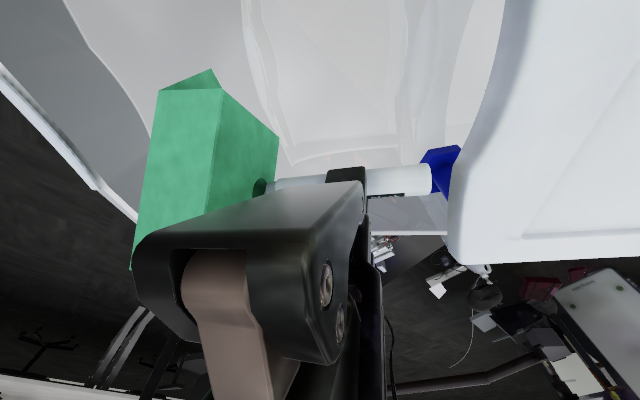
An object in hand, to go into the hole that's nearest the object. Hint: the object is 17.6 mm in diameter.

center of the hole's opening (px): (260, 193)
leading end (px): (264, 193)
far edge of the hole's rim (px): (268, 194)
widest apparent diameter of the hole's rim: 31 px
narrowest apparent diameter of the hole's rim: 16 px
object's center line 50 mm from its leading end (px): (336, 186)
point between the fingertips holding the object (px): (349, 186)
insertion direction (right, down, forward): [-0.96, -0.09, 0.25]
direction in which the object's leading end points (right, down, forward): [-0.95, 0.07, 0.29]
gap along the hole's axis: 2 mm
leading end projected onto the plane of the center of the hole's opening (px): (262, 192)
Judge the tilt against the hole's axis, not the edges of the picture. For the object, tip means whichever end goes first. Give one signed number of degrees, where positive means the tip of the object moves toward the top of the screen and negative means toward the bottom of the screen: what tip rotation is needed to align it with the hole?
9
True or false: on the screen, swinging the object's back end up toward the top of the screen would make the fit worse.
True
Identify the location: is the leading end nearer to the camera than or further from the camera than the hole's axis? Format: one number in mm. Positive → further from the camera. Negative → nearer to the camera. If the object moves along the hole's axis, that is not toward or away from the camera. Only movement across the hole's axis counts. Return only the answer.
2
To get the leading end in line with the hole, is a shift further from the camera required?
no
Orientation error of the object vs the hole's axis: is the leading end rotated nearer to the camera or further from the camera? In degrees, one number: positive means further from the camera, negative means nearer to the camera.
3
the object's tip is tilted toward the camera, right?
no
